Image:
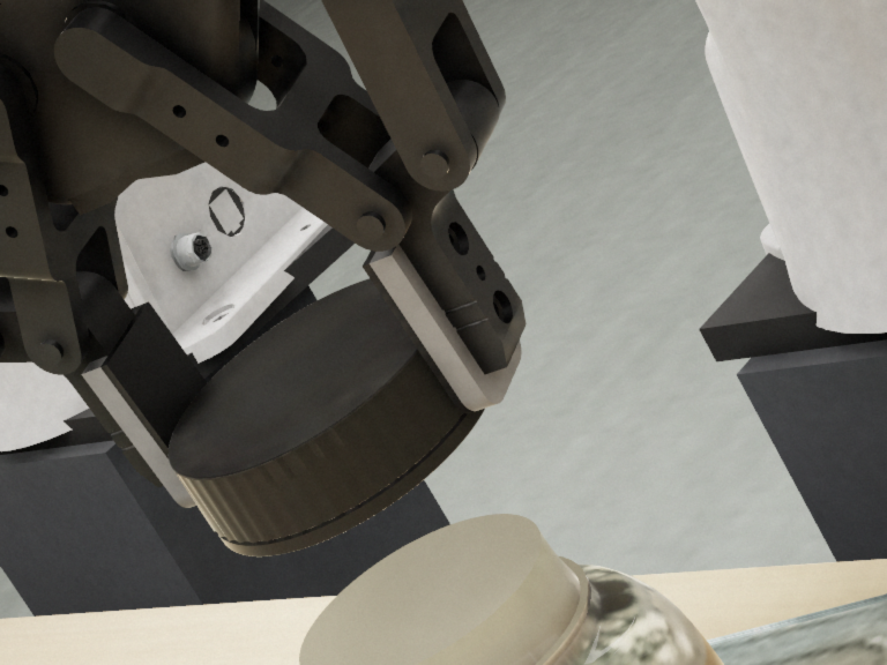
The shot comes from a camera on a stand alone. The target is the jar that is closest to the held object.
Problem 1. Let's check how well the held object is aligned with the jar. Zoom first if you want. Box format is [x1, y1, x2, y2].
[110, 115, 660, 665]
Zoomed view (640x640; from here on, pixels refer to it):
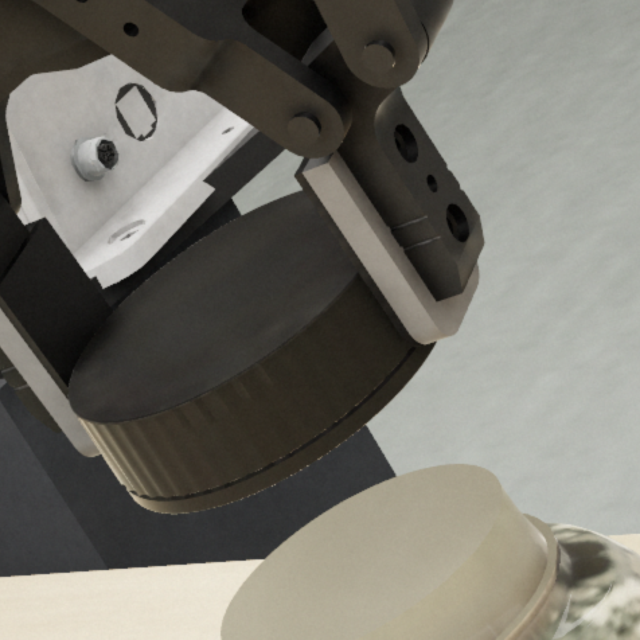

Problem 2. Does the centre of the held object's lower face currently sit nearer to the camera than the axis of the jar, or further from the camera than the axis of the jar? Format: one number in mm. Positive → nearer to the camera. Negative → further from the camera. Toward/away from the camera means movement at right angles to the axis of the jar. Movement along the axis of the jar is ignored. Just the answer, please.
-0.7

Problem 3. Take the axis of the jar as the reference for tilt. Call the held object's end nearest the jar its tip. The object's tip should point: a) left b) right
a

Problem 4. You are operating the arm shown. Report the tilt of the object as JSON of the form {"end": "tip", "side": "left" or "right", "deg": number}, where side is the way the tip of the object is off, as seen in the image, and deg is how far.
{"end": "tip", "side": "right", "deg": 3}

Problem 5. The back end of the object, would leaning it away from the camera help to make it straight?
Yes

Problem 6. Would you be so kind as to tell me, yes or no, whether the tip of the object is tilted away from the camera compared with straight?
Yes

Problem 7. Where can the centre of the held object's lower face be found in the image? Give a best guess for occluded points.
(286, 387)

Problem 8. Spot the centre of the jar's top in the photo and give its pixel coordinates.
(360, 560)

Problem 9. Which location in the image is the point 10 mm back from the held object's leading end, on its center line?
(255, 341)

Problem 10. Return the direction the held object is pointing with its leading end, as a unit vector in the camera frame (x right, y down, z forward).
[0.51, 0.77, 0.37]

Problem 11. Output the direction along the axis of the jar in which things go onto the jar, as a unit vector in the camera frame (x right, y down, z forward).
[0.48, 0.82, 0.31]

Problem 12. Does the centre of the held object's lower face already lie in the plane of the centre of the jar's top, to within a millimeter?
no

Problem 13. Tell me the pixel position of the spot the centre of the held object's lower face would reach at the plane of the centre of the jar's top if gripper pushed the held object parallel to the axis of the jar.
(382, 545)
